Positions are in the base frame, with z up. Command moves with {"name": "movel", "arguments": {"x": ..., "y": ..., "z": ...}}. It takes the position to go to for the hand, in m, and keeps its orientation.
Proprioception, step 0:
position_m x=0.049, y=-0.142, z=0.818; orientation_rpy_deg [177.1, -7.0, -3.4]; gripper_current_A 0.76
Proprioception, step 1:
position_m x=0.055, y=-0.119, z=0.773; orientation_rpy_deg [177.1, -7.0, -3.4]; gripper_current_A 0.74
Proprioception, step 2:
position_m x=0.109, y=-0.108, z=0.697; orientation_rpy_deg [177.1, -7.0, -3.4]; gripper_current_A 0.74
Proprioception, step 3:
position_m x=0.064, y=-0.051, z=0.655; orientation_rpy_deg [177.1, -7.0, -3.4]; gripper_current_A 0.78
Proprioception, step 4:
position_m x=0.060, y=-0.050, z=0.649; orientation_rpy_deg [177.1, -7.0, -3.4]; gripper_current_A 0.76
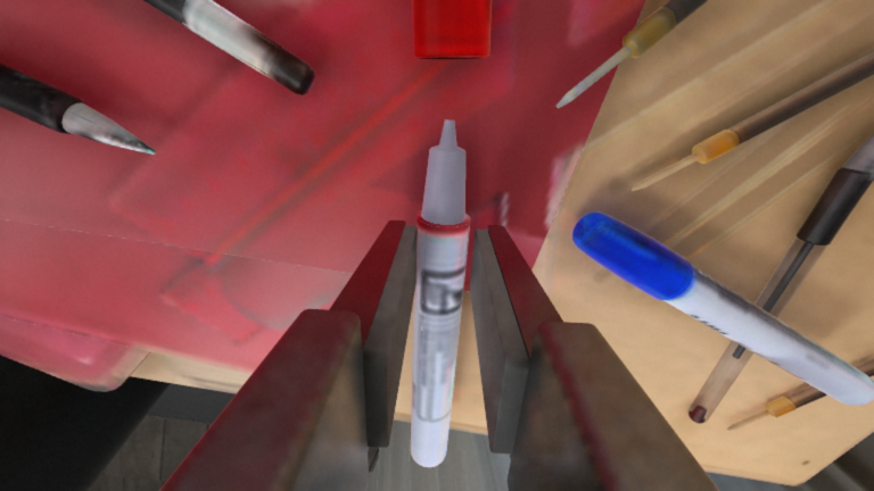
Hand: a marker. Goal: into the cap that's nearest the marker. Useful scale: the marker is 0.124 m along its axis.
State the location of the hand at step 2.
x=0.109, y=-0.108, z=0.697

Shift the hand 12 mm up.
{"name": "movel", "arguments": {"x": 0.060, "y": -0.050, "z": 0.661}}
